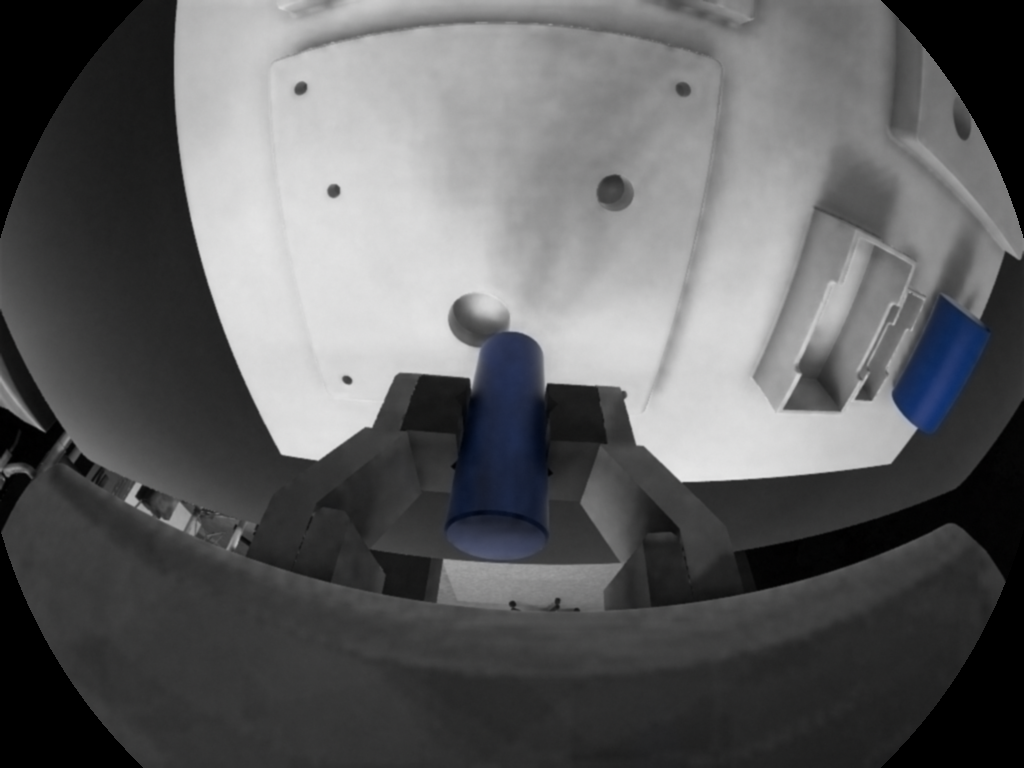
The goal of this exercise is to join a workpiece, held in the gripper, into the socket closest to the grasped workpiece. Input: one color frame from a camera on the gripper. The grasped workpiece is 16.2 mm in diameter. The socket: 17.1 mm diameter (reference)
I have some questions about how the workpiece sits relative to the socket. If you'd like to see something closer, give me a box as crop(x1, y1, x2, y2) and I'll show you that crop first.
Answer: crop(310, 220, 720, 630)
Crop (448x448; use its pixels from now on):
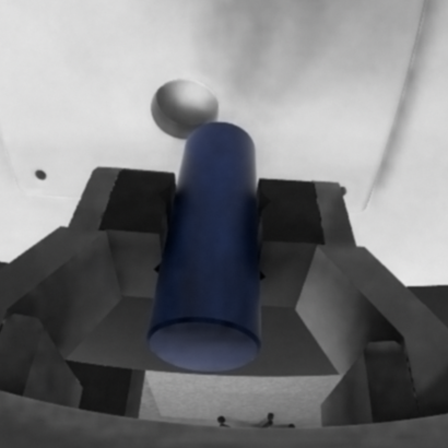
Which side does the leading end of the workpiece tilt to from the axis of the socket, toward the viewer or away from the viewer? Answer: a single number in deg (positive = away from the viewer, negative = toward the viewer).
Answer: 0
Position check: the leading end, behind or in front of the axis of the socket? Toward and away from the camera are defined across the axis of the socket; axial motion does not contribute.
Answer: behind
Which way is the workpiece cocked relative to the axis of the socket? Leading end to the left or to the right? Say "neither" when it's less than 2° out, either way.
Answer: neither
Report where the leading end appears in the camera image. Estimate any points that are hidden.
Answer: (219, 151)
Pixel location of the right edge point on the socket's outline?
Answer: (219, 115)
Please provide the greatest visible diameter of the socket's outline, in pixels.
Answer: 68
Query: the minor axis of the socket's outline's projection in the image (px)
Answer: 59
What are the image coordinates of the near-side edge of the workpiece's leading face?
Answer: (225, 121)
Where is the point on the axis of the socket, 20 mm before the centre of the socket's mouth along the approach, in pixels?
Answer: (174, 156)
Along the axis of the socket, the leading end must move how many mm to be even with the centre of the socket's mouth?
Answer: 12.8 mm
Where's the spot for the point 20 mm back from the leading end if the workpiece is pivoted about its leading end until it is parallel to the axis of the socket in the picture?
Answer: (215, 211)
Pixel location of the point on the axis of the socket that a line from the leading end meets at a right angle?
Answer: (178, 137)
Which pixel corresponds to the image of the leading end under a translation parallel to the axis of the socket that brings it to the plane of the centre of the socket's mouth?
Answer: (221, 123)
